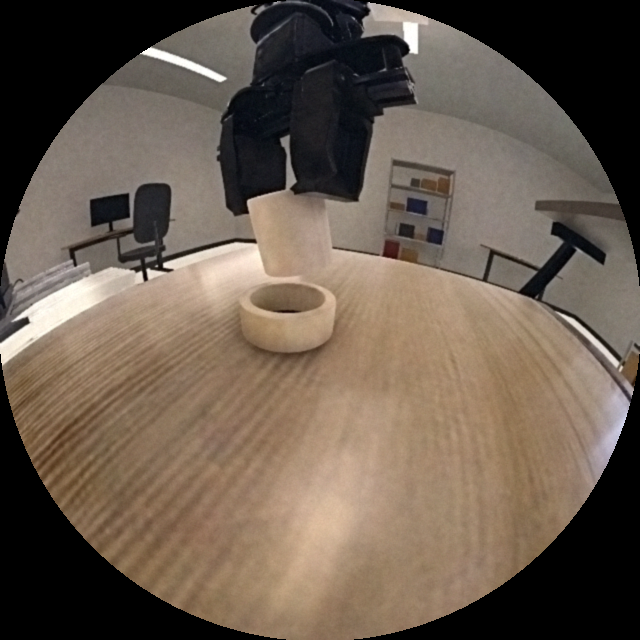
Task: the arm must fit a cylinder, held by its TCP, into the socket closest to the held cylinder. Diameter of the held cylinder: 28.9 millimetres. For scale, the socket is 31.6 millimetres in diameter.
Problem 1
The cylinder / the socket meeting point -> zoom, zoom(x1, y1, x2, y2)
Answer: zoom(170, 140, 390, 360)
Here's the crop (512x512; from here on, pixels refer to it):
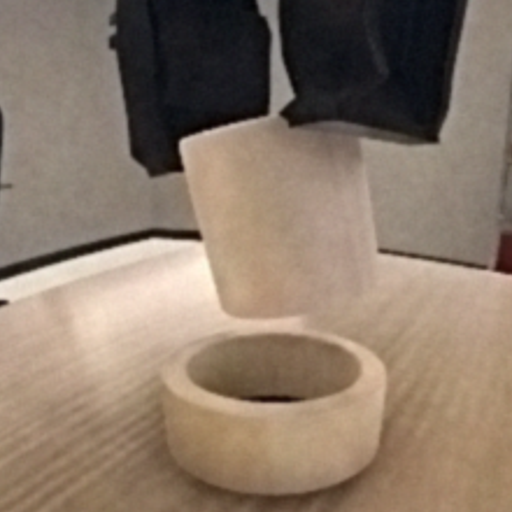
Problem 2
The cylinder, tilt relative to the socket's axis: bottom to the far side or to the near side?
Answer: Far side
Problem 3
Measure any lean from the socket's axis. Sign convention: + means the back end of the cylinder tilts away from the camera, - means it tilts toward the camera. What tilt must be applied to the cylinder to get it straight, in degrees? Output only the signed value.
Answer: +4
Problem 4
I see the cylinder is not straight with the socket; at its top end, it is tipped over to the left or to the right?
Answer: It is tipped to the left.
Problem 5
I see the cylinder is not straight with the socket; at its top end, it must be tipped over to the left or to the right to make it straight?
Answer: It must be tipped to the right.
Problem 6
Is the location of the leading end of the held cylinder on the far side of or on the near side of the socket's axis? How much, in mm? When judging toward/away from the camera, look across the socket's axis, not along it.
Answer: Far side, 2.9 mm
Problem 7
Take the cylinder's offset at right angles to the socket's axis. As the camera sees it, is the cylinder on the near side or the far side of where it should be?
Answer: the far side
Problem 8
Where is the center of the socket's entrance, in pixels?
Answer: (274, 361)
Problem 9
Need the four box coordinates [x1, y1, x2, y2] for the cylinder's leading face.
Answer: [221, 260, 380, 320]
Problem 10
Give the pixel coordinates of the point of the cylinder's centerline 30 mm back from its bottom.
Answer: (265, 119)
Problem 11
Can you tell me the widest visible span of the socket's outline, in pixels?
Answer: 175 px
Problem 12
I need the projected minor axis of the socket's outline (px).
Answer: 67 px
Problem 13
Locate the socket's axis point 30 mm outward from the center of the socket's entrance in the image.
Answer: (279, 193)
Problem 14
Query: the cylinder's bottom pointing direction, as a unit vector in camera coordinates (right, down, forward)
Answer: [0.16, 0.82, 0.55]
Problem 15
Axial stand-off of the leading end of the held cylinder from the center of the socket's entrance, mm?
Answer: 13.4 mm
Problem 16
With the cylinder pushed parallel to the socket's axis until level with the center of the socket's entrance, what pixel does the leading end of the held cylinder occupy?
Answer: (297, 356)
